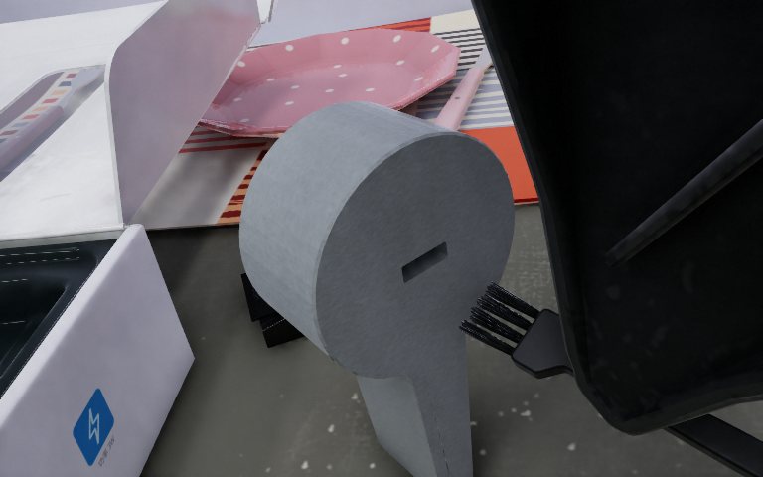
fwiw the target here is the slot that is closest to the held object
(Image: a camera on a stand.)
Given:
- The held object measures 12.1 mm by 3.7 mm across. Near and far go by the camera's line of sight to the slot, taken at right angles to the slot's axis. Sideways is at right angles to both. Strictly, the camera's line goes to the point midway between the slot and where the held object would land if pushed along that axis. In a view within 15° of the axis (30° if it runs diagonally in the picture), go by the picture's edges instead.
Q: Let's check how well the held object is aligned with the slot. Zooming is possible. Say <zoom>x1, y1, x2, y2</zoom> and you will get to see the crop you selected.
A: <zoom>370, 170, 650, 450</zoom>
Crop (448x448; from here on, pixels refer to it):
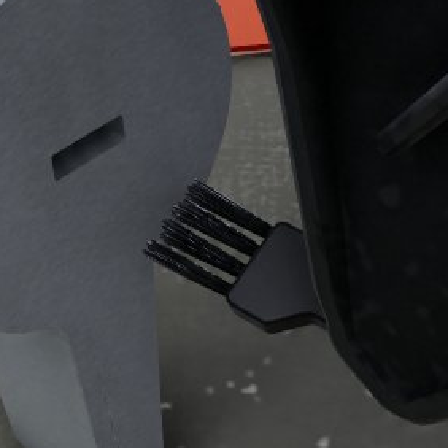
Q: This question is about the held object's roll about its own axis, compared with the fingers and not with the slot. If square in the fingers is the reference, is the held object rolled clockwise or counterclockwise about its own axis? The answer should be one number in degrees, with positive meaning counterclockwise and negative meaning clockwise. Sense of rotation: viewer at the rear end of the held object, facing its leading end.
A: 25.6
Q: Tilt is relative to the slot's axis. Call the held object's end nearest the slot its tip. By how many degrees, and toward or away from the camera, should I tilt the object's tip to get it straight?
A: 7.8 degrees, away from the camera.
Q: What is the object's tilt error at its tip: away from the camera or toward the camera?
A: The tip is off by 7.8° toward the camera.
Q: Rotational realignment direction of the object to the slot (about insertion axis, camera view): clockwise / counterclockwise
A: clockwise
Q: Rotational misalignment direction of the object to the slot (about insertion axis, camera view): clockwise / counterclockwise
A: counterclockwise
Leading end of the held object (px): [167, 216]
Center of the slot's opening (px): [89, 147]
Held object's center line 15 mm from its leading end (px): [268, 272]
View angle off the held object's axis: 62.0°
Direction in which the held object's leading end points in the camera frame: [-0.70, -0.37, 0.61]
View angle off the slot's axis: 48.8°
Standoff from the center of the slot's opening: 0.0166 m
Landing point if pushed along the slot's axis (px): [81, 165]
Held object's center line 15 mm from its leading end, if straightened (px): [259, 271]
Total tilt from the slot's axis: 8.0°
